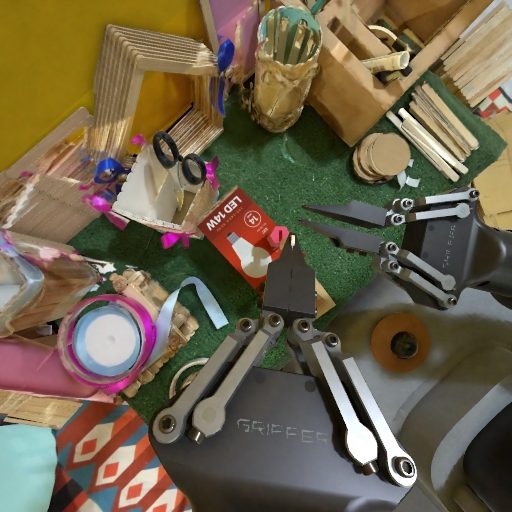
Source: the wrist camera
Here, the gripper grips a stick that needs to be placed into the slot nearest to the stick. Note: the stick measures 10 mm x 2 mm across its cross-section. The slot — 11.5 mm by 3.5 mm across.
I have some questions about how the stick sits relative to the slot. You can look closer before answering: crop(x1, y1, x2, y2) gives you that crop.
crop(240, 190, 340, 290)
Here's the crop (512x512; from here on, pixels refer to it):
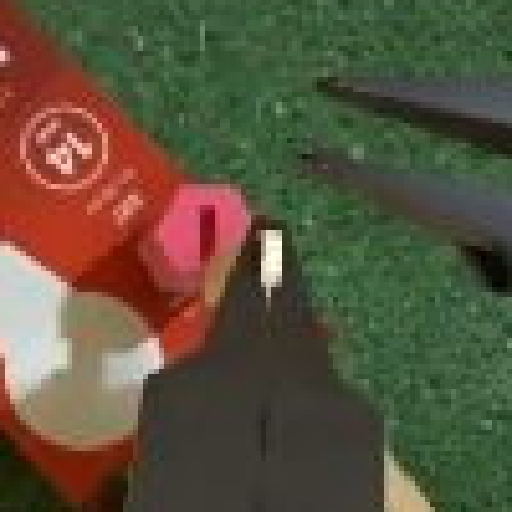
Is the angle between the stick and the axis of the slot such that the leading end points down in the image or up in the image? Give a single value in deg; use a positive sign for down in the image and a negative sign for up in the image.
-3
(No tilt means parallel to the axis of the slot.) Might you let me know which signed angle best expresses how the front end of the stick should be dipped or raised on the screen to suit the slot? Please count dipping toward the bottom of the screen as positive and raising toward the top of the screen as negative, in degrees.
+3°
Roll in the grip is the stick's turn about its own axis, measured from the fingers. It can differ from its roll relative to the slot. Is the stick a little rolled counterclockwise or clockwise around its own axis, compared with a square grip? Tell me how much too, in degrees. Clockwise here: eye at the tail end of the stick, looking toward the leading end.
3° counterclockwise
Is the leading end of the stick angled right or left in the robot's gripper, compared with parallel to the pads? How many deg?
1° right
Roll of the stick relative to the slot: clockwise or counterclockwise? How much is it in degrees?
7° clockwise
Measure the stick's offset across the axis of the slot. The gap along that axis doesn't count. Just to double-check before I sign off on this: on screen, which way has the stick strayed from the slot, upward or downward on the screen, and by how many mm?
Downward, 10 mm
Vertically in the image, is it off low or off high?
Low
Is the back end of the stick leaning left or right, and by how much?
Left, 5°
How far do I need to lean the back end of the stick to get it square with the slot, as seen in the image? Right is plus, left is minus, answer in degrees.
5°
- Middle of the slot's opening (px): [207, 233]
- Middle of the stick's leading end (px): [210, 280]
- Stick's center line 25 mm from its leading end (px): [217, 279]
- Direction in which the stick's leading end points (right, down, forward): [0.04, -0.04, 1.00]
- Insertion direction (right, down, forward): [-0.05, 0.01, 1.00]
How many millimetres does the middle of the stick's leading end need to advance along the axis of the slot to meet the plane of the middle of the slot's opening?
Unclear when looking along the axis: about 0 to 21 mm. A side view would settle it.
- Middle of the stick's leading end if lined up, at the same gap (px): [209, 232]
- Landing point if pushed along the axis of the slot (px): [208, 280]
